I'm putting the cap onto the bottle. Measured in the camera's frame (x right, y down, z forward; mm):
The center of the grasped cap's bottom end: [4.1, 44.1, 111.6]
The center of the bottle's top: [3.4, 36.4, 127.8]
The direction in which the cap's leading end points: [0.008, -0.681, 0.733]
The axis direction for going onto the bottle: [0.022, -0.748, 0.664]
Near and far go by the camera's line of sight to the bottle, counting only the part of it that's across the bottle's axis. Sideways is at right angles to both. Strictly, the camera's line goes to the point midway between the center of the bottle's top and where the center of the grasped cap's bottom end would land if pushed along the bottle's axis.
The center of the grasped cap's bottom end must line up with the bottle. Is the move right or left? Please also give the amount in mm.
left, 1.2 mm
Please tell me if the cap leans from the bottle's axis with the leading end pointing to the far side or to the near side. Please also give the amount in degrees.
far side, 5°
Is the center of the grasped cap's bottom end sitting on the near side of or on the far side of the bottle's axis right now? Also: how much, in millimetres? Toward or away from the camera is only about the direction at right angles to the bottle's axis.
near side, 7.0 mm
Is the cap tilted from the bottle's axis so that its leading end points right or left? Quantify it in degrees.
left, 1°
